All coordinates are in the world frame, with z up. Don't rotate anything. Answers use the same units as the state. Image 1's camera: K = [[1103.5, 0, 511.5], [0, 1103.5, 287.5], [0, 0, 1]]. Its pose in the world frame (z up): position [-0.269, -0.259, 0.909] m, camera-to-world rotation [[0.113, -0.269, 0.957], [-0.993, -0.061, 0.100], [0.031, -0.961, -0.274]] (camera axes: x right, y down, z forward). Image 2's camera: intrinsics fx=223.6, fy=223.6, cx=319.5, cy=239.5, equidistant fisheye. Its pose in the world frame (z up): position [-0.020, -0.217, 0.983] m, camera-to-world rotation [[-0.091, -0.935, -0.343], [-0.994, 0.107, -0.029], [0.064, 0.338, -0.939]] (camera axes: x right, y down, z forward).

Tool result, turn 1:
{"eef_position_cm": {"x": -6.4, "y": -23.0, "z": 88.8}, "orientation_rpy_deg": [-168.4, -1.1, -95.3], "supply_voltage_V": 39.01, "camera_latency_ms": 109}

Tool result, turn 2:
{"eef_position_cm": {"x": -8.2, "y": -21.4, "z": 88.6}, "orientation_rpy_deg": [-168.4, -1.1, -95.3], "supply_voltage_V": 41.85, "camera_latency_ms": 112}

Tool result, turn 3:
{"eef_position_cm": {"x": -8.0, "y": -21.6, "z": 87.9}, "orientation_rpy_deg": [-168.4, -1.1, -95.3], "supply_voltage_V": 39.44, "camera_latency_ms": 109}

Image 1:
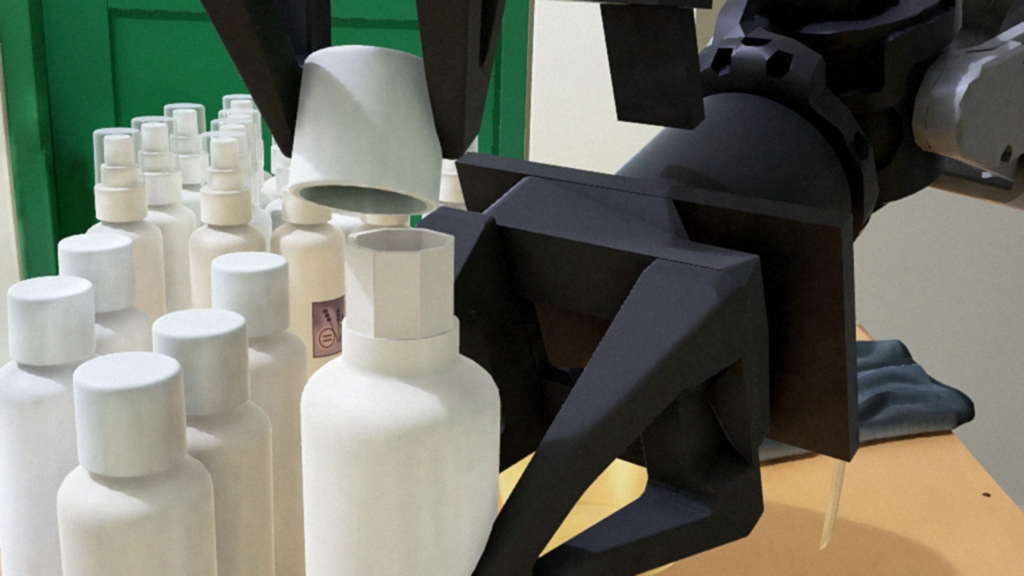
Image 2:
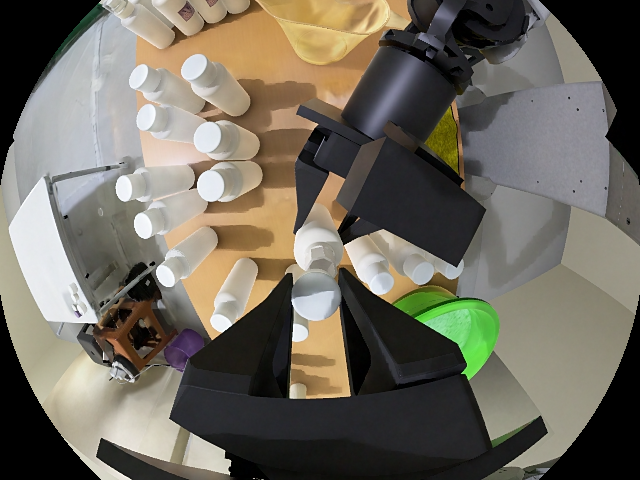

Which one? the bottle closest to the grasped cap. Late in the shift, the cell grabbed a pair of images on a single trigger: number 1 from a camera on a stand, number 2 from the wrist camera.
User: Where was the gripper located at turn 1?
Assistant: {"x": -6.4, "y": -23.0, "z": 88.8}
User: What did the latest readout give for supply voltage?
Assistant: 39.44 V
